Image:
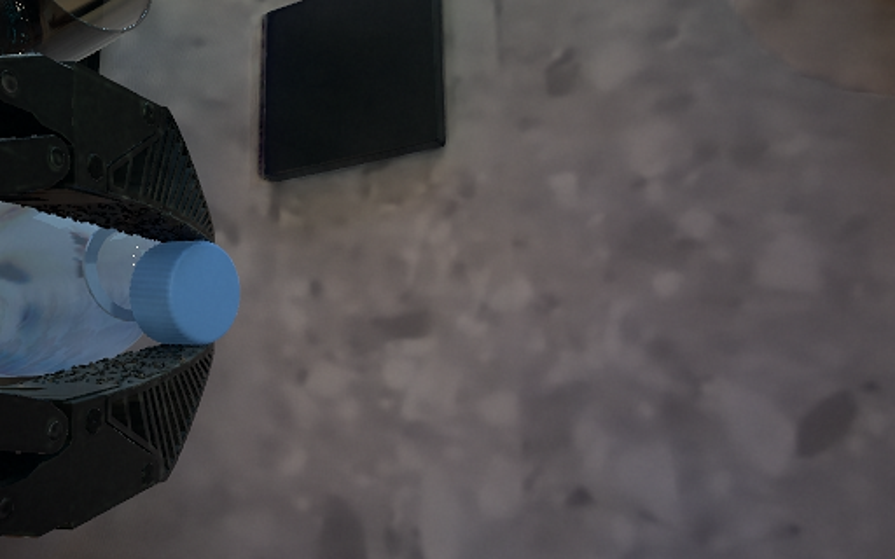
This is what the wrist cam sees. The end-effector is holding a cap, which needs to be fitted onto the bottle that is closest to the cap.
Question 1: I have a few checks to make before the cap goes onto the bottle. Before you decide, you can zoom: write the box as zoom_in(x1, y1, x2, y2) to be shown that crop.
zoom_in(30, 210, 250, 430)
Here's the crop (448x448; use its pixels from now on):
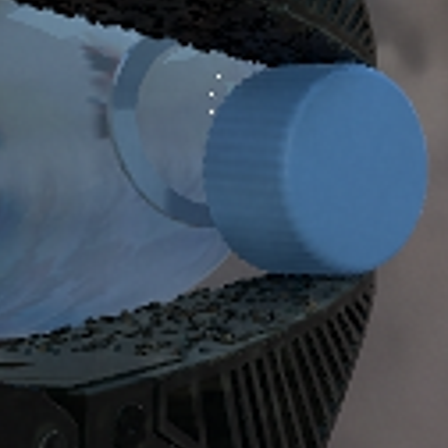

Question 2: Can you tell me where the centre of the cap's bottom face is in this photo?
[286, 169]

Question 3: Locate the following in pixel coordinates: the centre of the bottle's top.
[260, 114]

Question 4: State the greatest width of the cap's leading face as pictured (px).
207 px

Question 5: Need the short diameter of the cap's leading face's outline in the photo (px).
156 px

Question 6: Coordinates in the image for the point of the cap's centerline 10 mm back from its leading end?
[341, 169]

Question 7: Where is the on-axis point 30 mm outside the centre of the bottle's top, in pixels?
[416, 87]

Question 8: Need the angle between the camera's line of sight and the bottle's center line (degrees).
42°

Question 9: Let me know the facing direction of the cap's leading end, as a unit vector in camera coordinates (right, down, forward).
[-0.94, 0.02, 0.34]

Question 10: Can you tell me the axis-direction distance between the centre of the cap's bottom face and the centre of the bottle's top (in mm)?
4.8 mm

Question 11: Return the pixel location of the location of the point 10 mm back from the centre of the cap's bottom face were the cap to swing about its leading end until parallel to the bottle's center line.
[337, 162]

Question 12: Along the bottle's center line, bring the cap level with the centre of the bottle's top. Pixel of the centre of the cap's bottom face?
[262, 173]

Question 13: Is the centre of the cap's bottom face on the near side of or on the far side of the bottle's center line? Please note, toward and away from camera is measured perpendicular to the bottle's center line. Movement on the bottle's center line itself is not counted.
near side

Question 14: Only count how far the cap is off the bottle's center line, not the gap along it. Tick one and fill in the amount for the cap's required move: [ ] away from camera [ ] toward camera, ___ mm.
Away from camera, 1.6 mm

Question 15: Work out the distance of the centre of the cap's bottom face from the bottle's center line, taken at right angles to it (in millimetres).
8.8 mm
